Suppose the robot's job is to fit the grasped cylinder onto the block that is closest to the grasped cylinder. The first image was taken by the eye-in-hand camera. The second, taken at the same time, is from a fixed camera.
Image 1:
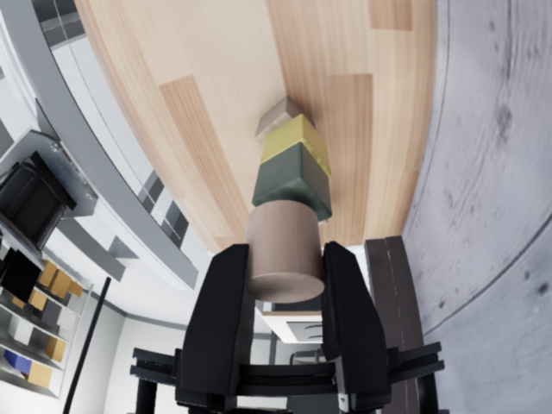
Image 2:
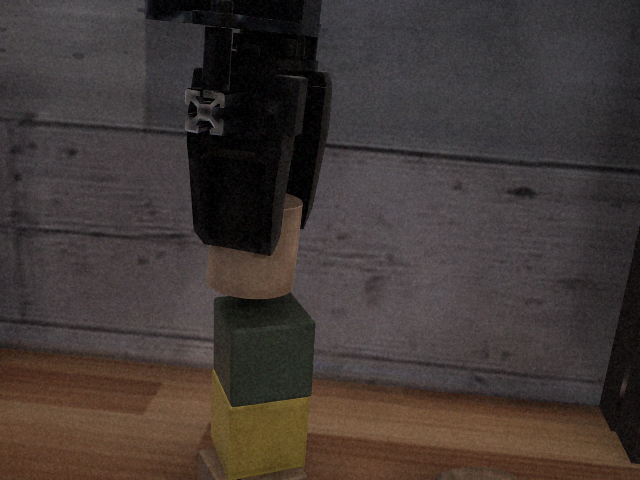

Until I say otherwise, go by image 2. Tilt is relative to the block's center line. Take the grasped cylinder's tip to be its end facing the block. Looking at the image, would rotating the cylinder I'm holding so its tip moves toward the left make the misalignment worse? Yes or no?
Yes
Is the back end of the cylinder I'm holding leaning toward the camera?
No.
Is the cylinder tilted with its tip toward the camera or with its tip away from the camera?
It's tilted 3° with its tip toward the camera.
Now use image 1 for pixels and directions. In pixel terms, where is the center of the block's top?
(292, 211)
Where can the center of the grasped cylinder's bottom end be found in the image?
(282, 223)
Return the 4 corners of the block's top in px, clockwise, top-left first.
(249, 203), (301, 178), (334, 218), (286, 236)
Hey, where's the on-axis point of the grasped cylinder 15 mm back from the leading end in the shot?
(282, 256)
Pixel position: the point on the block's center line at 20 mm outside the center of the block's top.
(291, 250)
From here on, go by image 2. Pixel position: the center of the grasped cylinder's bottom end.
(250, 283)
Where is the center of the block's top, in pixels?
(263, 308)
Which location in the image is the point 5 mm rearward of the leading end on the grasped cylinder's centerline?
(251, 268)
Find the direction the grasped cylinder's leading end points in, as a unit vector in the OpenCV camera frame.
[-0.11, 0.96, 0.27]
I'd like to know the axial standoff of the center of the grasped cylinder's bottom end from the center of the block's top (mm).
10
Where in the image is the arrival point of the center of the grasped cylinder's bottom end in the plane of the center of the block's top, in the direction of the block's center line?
(249, 311)
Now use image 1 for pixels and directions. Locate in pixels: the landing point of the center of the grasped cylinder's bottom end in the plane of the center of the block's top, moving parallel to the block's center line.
(283, 205)
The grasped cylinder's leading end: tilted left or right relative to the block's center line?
left
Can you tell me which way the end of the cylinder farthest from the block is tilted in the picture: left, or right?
Right
